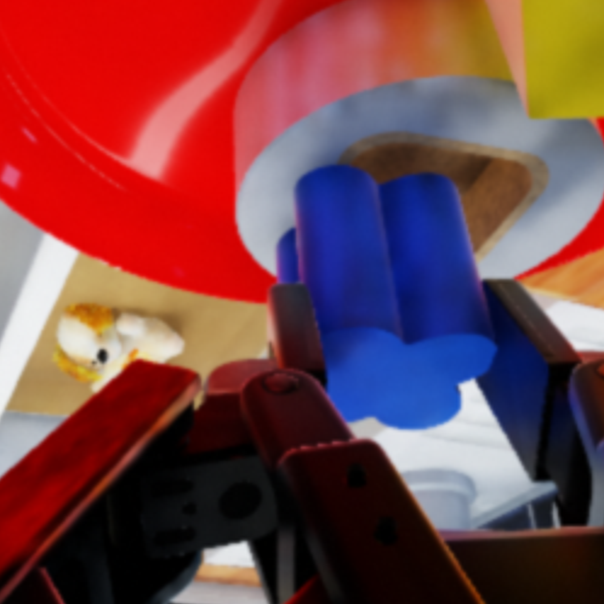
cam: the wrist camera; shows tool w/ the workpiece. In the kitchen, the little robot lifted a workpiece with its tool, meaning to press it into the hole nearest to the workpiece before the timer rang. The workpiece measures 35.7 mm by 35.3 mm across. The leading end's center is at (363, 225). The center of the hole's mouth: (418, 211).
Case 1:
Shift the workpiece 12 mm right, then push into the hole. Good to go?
Not yet. Tilt the workpiece's rear end 5° away from the camera, pivoting on its leading end. Roll it 6° clockwise, as seen from its rear end. Then make that move, and guide it straight in.

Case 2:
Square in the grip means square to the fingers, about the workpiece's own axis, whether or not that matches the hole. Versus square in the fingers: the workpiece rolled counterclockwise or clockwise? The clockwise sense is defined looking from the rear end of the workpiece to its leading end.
clockwise

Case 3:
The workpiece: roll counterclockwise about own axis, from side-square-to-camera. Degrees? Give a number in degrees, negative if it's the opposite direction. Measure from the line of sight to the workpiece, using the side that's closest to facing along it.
-21

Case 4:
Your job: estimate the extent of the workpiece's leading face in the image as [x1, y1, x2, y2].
[268, 159, 470, 281]

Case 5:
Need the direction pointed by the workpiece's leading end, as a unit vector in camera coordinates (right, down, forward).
[-0.03, -0.78, 0.63]

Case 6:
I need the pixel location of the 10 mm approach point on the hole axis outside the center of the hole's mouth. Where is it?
(424, 249)

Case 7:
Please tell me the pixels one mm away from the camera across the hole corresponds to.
2.7

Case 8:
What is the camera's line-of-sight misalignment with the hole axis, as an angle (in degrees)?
54°

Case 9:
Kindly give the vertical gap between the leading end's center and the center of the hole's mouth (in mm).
2 mm

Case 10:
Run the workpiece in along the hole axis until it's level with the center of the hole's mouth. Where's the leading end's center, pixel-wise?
(363, 219)

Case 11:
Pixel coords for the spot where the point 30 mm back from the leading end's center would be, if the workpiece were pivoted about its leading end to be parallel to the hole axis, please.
(378, 348)
